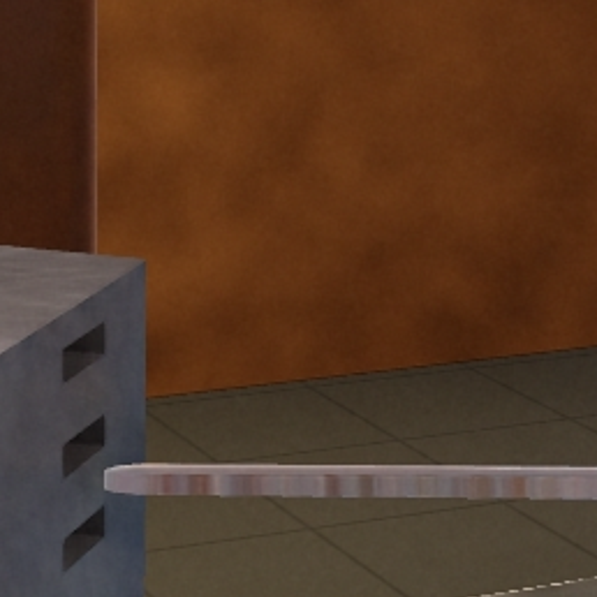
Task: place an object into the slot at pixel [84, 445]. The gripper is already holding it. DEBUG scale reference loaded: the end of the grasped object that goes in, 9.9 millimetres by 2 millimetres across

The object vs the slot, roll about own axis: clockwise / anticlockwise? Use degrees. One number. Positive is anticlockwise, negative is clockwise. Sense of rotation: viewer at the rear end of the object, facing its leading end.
-11
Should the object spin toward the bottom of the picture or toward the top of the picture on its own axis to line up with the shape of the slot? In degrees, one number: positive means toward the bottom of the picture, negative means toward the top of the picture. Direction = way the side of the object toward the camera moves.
+11
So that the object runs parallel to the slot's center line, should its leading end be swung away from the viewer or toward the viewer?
away
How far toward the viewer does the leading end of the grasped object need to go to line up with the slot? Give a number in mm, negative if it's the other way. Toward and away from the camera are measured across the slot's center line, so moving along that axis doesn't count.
+2
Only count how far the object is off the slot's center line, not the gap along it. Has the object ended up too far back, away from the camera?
Yes
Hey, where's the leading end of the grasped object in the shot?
(105, 478)
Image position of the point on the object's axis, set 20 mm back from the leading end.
(304, 479)
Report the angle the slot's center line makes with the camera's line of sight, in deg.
70
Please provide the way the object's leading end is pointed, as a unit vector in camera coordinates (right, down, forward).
[-0.97, 0.02, 0.23]
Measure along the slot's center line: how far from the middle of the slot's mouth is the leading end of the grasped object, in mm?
2 mm
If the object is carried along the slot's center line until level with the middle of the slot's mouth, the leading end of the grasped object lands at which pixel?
(88, 476)
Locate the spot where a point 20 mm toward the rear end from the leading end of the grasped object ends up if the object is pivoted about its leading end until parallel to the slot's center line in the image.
(297, 503)
